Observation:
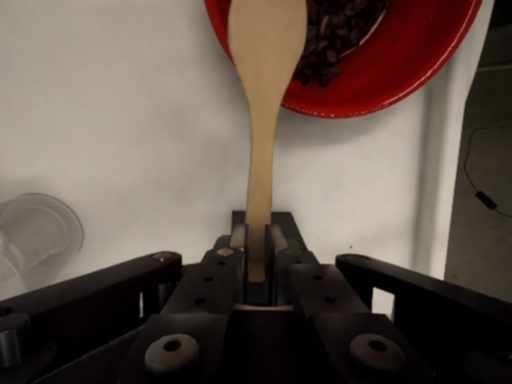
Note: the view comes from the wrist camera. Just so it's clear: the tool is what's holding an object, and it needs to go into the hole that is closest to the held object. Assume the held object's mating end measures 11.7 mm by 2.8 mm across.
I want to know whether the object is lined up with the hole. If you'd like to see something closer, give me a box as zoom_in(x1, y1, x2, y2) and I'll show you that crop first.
zoom_in(210, 230, 330, 350)
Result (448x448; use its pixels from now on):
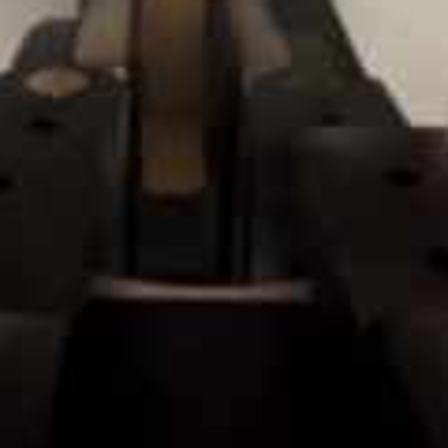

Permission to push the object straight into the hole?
No. Roll the object 3.7 deg anticlockwise, as seen from its tail end. Shift the object 3.3 mm to the right and 4.7 mm nearer to the camera. Then slide it straight in.

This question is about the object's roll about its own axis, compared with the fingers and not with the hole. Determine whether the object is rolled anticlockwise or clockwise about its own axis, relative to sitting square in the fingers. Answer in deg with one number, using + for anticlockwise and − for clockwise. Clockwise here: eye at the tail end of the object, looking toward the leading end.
-0.7

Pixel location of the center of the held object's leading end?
(171, 191)

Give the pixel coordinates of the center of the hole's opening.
(190, 285)

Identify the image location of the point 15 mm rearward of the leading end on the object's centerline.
(176, 89)

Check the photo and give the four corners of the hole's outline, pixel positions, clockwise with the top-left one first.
(139, 273), (239, 274), (243, 296), (140, 296)

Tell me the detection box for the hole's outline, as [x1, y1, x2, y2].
[139, 273, 243, 296]

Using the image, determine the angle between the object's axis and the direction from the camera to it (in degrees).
56.1

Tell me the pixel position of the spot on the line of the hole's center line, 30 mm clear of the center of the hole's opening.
(204, 80)

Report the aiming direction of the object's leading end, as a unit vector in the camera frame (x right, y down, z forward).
[-0.04, 0.95, 0.29]
